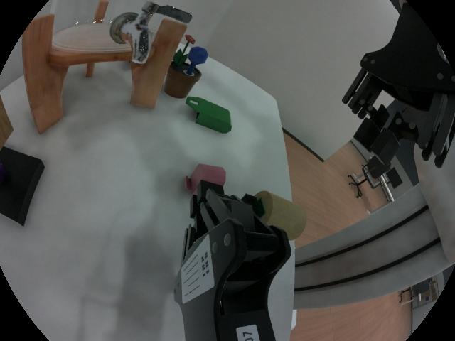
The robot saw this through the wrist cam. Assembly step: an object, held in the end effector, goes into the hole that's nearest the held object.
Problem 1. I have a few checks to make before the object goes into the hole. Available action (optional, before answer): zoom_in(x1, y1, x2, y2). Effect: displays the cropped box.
zoom_in(200, 130, 300, 230)
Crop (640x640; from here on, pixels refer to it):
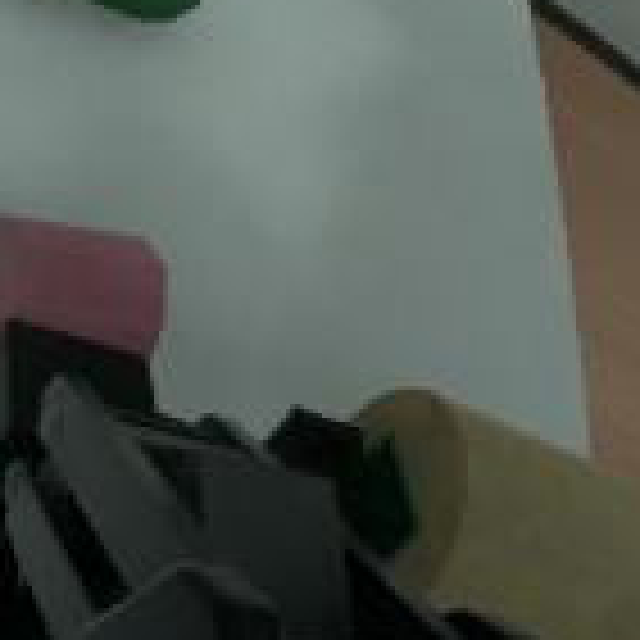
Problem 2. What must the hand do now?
Swing the object's tail end 2.1° toward the top of the picture and 2.8° toward the viewer, pivoting on its leading end. Roll it 7.0° anticlockwise, as seen from its tail end. Move the object 3.1 mm toward the bottom of the picture and 4.6 mm toward the viewer. Then guide it straight in.
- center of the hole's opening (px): (369, 516)
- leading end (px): (347, 483)
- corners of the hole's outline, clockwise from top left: (388, 438), (416, 529), (349, 595), (328, 504)
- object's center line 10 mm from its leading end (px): (284, 463)
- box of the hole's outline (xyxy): [328, 438, 416, 595]
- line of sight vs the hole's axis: 56.2°
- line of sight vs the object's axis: 60.7°
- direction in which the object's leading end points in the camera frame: [0.89, 0.35, 0.29]
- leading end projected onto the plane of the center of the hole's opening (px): (360, 488)
